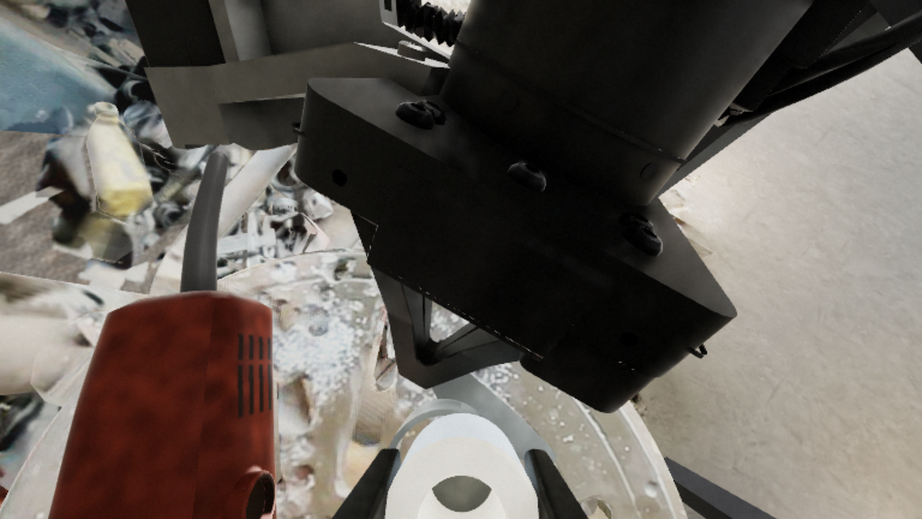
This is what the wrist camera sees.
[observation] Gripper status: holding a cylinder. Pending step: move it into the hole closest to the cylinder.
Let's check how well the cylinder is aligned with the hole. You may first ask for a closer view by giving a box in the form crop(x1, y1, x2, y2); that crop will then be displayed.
crop(310, 279, 550, 519)
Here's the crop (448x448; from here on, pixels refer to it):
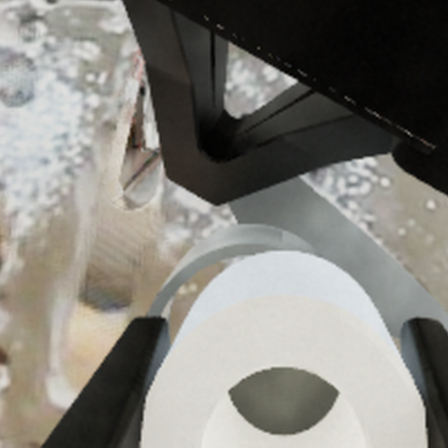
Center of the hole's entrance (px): (248,363)
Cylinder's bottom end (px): (283,364)
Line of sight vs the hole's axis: 18°
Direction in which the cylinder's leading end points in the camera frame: [0.00, 0.25, 0.97]
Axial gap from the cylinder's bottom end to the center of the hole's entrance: 9.4 mm
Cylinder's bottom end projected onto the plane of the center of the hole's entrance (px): (283,344)
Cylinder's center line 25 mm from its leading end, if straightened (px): (284,438)
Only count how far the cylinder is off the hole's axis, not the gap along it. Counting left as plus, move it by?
5.9 mm
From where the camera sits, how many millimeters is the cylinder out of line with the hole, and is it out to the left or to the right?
5.9 mm, to the right
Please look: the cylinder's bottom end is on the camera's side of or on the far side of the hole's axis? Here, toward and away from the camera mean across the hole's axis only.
Camera's side
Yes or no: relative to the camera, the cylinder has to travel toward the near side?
No
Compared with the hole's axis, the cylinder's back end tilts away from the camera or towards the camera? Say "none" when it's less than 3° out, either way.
none
